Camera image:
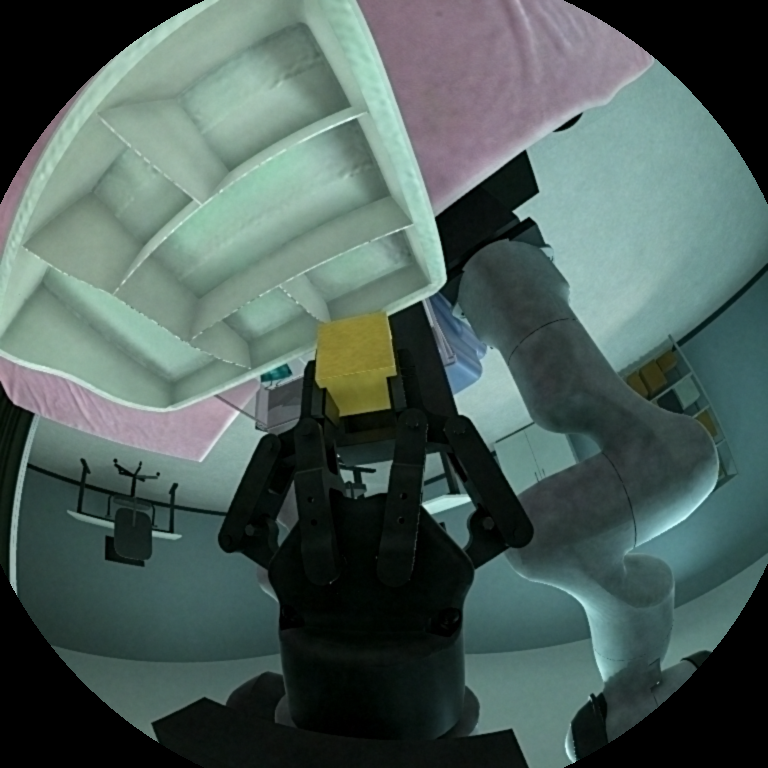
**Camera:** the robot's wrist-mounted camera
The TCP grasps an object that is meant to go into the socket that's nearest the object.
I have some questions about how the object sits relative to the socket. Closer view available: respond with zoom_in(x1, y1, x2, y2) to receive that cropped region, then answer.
zoom_in(290, 320, 460, 490)
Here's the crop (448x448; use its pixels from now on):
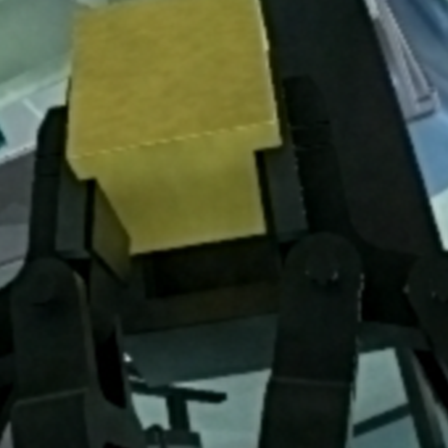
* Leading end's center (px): (205,169)
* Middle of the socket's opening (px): (217,216)
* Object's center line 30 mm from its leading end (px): (171,79)
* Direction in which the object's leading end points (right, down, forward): [0.15, 0.54, 0.83]
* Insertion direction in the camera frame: [0.07, 0.54, 0.84]
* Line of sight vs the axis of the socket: 29.8°
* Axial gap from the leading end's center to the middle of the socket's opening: 20.0 mm
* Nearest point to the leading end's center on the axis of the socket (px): (207,169)
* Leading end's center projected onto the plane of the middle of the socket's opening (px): (215,215)
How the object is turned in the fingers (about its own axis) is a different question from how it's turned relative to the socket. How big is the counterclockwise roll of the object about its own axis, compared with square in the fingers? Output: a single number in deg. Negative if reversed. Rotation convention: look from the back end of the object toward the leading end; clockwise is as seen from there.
+3.6
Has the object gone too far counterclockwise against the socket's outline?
No
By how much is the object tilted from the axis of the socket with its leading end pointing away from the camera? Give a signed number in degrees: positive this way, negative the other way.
-1.6
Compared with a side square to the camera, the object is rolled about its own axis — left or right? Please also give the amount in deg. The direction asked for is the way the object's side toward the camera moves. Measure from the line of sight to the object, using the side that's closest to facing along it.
Left, 12.8°
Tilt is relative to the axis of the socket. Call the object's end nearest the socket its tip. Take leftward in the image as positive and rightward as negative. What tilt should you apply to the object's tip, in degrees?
4.6°
